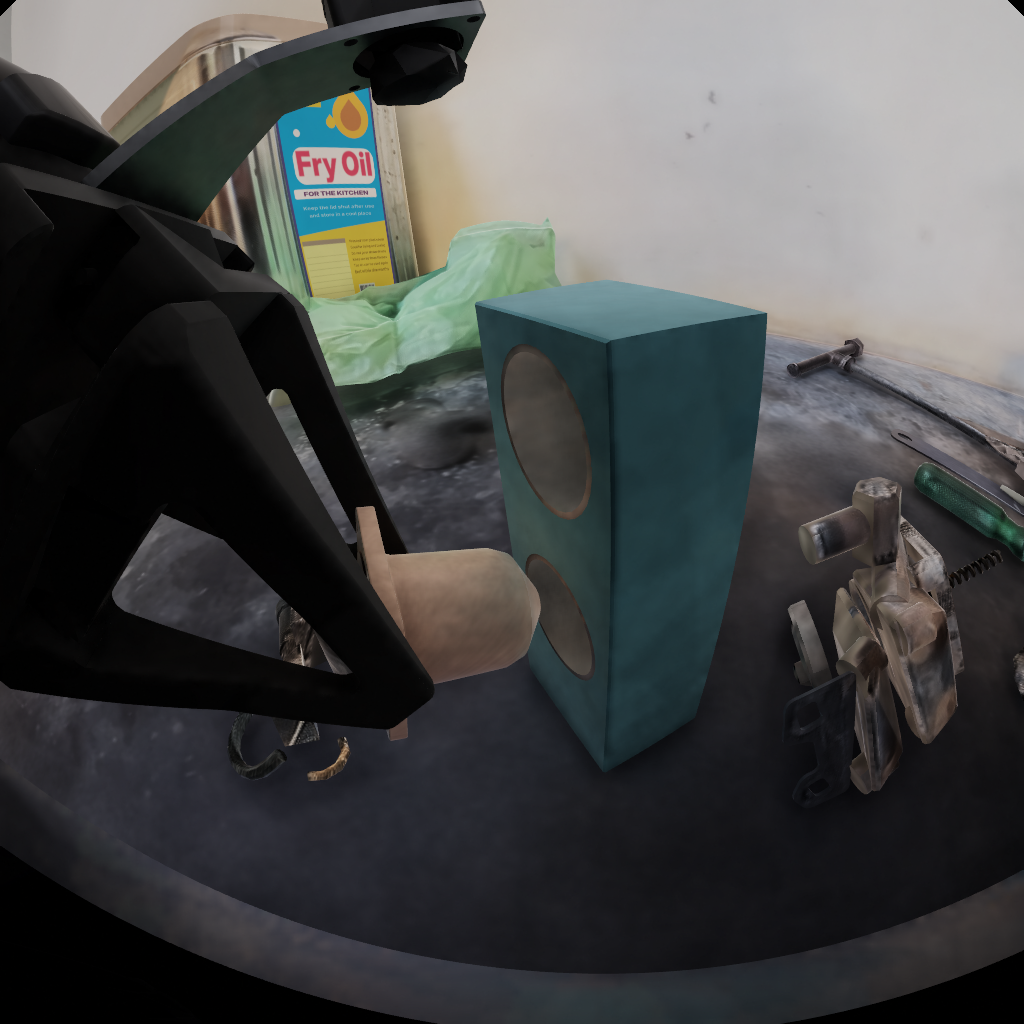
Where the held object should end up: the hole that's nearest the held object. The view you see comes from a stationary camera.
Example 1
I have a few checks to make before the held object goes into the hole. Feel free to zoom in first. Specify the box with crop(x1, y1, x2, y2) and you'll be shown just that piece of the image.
crop(310, 410, 640, 740)
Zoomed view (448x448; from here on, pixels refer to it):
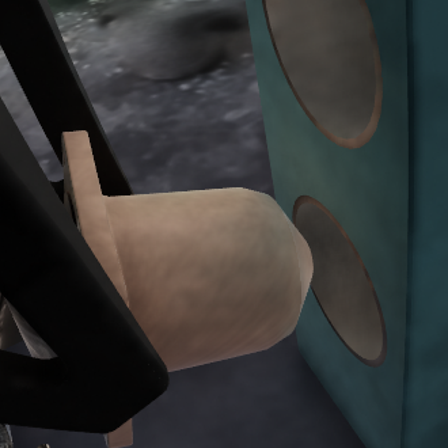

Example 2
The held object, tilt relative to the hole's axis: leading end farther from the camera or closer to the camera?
Farther

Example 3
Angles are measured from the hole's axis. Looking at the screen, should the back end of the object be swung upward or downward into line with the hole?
downward

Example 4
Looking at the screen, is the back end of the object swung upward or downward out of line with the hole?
upward
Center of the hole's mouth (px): (336, 282)
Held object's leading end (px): (302, 260)
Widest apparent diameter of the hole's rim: 172 px
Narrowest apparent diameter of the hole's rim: 53 px
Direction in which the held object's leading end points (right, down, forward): [0.93, -0.09, 0.37]
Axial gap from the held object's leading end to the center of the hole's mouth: 4.2 mm
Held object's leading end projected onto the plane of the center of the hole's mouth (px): (322, 251)
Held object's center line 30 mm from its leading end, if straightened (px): (156, 321)
